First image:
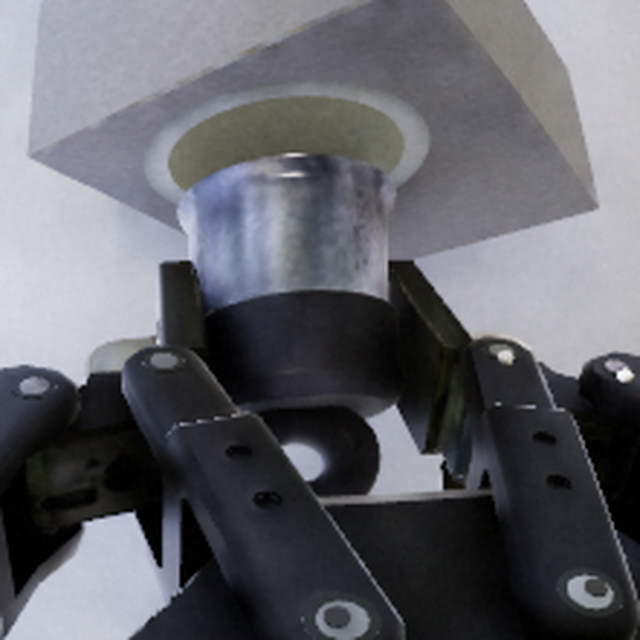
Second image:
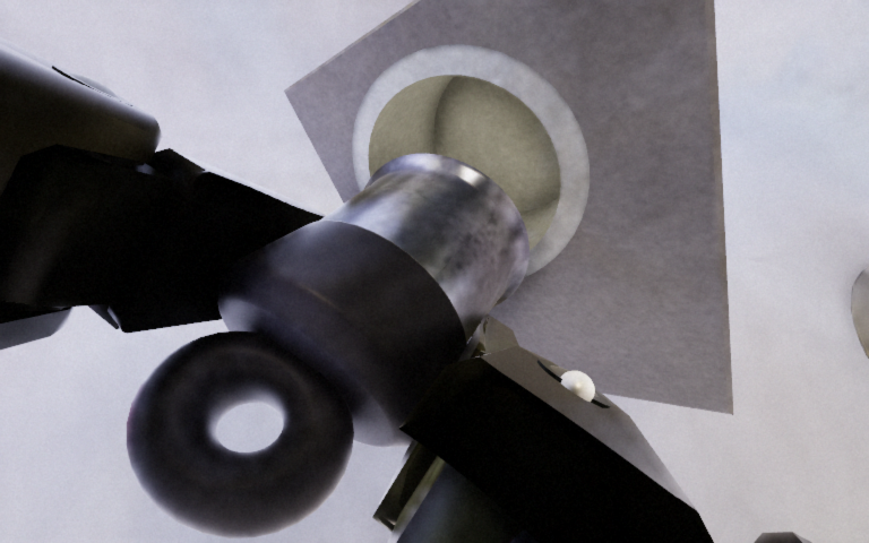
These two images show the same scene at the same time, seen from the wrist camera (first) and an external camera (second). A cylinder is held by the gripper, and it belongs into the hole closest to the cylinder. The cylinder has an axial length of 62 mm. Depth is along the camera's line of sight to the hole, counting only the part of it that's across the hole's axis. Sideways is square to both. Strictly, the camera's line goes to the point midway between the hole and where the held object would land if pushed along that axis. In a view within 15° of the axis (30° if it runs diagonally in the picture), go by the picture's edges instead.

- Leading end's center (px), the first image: (286, 206)
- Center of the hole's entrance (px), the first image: (286, 160)
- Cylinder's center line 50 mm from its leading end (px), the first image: (300, 461)
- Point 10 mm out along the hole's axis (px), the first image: (289, 208)
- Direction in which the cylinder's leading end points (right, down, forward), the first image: [-0.01, -0.96, 0.29]
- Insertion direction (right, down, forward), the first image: [-0.01, -0.96, 0.29]
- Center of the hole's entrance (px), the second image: (452, 186)
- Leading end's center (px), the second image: (436, 240)
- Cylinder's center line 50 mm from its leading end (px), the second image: (255, 427)
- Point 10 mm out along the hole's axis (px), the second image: (427, 207)
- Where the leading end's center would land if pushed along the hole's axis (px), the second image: (443, 234)
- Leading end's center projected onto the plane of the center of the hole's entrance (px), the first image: (285, 192)
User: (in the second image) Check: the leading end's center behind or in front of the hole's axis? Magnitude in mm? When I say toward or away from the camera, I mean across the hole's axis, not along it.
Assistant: Behind, 11 mm
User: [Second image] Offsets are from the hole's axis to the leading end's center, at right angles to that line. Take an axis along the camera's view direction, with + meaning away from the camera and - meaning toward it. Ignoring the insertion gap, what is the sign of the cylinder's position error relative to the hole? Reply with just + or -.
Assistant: +
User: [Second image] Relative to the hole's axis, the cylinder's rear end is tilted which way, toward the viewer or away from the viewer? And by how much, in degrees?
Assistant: Toward, 0.3 deg
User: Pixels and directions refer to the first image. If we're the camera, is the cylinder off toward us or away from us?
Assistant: away from us
